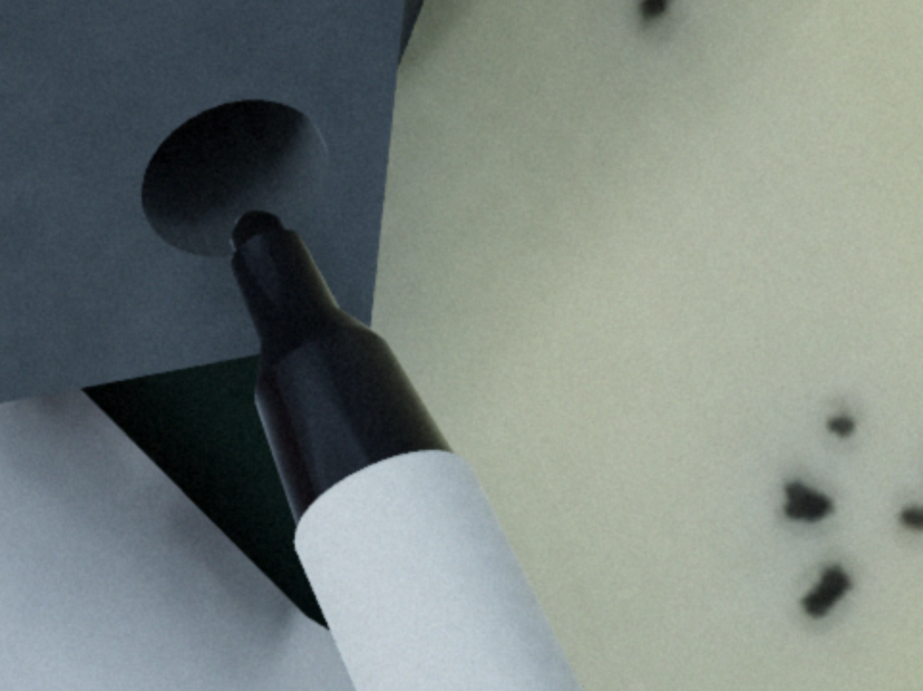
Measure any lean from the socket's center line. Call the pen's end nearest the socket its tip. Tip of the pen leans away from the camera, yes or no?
No
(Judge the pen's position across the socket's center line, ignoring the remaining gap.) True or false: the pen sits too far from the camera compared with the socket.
False
